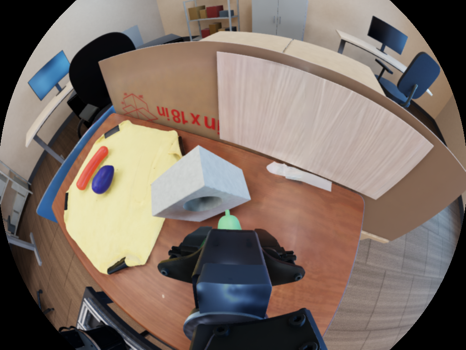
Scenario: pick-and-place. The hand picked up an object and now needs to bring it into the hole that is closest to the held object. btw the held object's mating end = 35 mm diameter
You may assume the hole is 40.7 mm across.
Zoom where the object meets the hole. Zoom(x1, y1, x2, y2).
zoom(180, 150, 300, 270)
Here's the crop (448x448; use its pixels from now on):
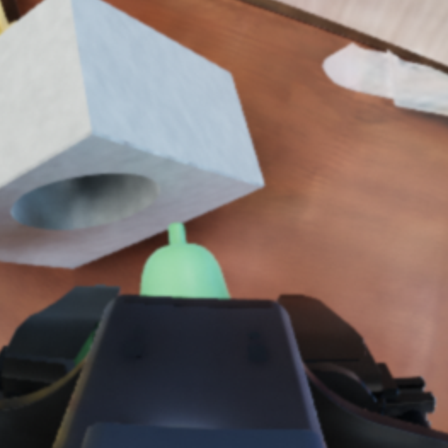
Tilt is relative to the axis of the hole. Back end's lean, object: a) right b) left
b
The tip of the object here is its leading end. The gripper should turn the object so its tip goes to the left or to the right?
So the tip goes to the left.
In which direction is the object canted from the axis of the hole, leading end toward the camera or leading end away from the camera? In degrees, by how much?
Away, 1°
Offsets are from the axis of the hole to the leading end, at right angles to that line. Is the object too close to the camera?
No.
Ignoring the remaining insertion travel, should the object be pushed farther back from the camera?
No.
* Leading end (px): (175, 224)
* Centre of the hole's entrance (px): (86, 204)
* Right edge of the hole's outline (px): (160, 189)
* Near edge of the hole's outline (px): (74, 176)
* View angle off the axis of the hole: 70°
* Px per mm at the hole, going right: 3.7
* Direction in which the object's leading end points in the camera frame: [-0.11, -0.86, 0.50]
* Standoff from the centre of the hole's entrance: 9.2 mm
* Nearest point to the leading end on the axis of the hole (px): (91, 236)
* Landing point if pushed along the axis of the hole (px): (168, 192)
